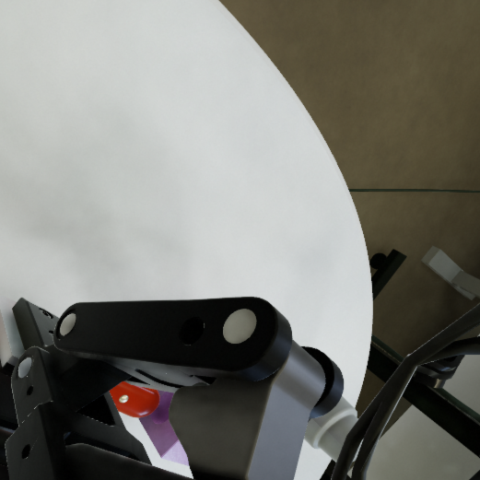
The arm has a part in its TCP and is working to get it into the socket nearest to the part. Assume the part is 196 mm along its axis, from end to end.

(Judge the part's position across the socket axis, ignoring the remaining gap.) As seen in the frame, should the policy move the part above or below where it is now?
Above
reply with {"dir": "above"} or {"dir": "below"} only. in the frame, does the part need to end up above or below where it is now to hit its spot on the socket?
{"dir": "above"}
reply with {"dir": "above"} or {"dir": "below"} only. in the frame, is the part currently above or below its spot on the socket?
{"dir": "below"}
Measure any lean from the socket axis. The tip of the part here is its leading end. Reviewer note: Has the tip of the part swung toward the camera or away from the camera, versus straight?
The tip has swung 11° toward the camera.
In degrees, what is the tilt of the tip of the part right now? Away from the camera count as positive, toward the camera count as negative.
-11°
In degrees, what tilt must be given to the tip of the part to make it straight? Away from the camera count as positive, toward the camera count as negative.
+11°
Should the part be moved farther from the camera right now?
No
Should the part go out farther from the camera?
No
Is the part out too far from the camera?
Yes
